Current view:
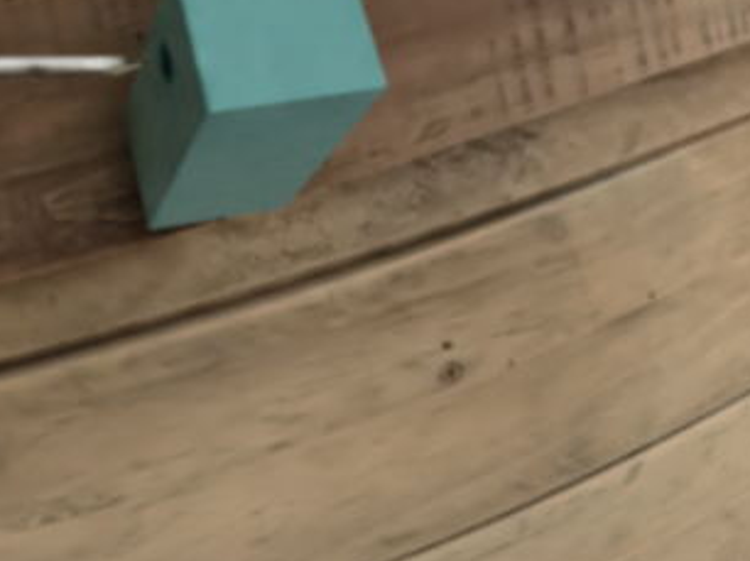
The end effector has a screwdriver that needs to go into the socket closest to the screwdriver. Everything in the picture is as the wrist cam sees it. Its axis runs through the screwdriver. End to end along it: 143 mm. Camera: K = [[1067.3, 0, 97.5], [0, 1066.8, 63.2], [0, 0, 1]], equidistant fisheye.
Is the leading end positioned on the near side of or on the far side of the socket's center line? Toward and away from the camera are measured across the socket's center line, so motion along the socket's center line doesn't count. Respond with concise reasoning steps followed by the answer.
Leading end at (150, 64), socket at (166, 64)
Gap along the axis ≈ 2.0 mm
Pushed straight in, it lands at (160, 63)
Its miss has a component of 5.7 px to the far side
Scale that way ≈ 1.15 px/mm
Offset = 5.7 / 1.15 = 5.0 mm
Answer: Far side
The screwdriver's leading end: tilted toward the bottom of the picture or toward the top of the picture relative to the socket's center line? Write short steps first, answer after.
Leading end at (150, 64)
20 mm back along its center line: (51, 66)
If it were straight, that would be at (52, 77)
The difference has a component of 10.8 px toward the top of the picture
At about 5.08 px/mm, that's 10.8 / 5.08 = 2.1 mm
Its rear end leans asin(2.1 / 20) = 6° that way, so its leading end points toward the bottom of the picture
Answer: Down
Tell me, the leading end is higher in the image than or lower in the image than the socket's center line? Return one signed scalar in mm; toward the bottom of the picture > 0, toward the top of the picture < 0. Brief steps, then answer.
Leading end at (150, 64), socket at (166, 64)
Gap along the axis ≈ 2.0 mm
Pushed straight in, it lands at (160, 63)
Its miss has a component of 2.0 px toward the top of the picture
Scale that way ≈ 5.05 px/mm
Offset = 2.0 / 5.05 = 0.4 mm
Answer: -0.4
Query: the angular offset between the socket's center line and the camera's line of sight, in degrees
77°
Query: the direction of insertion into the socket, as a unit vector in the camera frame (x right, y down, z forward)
[0.98, -0.13, 0.17]
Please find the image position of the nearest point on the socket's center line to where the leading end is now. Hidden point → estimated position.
(156, 65)
